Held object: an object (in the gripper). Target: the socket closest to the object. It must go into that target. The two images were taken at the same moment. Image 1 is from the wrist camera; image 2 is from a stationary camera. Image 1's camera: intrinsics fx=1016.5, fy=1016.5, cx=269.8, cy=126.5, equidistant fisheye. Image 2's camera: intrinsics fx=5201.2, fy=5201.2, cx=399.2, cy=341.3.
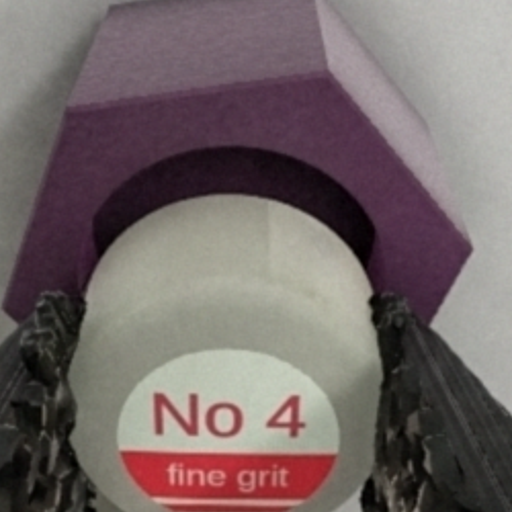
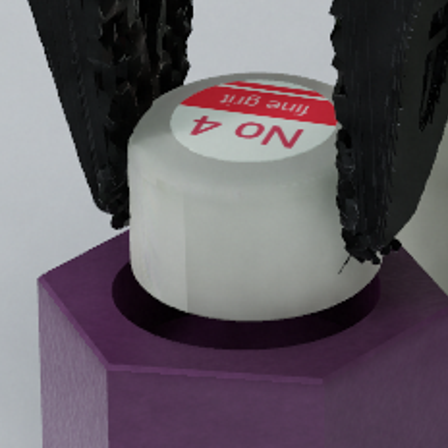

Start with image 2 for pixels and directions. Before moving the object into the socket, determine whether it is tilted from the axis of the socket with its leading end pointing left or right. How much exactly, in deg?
right, 1°
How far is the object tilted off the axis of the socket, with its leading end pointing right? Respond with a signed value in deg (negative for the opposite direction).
1
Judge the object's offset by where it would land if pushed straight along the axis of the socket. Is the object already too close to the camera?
No
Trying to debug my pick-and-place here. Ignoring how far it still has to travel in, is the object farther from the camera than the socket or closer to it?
Farther
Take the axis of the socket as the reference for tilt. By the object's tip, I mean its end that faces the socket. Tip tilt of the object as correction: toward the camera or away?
As correction, the tip should be tilted 4° toward the camera.
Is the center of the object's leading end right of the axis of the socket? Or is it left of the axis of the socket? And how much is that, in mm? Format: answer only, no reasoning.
right, 1.3 mm
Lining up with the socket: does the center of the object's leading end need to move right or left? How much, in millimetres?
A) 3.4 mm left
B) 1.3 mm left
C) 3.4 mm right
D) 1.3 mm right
B
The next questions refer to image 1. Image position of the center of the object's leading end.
(229, 326)
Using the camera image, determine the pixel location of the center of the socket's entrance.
(232, 285)
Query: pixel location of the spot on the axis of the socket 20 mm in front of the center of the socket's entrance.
(228, 409)
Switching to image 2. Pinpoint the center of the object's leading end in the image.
(257, 257)
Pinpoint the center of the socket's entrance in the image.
(246, 288)
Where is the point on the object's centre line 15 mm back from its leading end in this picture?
(252, 148)
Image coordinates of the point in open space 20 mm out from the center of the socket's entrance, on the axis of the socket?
(244, 137)
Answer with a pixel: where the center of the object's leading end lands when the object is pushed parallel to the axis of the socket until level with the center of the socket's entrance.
(257, 276)
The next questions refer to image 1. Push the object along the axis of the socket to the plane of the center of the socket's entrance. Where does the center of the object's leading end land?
(230, 312)
